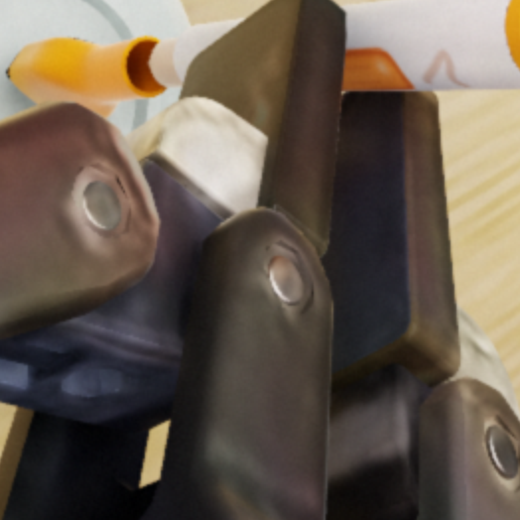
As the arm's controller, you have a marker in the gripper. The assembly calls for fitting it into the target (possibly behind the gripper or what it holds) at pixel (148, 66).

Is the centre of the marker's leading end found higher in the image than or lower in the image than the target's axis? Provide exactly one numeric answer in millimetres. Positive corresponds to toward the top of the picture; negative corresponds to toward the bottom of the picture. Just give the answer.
+0.3

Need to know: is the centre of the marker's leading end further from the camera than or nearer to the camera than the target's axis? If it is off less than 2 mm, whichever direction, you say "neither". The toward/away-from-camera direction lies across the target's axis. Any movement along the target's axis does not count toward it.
neither

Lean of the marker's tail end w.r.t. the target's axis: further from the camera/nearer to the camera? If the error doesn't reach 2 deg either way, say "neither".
Nearer

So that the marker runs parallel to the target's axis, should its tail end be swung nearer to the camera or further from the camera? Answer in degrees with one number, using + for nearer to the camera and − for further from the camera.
-3

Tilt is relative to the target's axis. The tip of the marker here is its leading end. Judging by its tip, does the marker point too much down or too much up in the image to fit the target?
up

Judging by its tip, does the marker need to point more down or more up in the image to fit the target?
down

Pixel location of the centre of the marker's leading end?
[151, 64]

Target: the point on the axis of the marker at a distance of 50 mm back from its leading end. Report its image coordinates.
[321, 54]

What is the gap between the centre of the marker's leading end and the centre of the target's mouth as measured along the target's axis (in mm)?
1.4 mm

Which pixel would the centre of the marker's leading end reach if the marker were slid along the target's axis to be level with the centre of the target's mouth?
[148, 64]
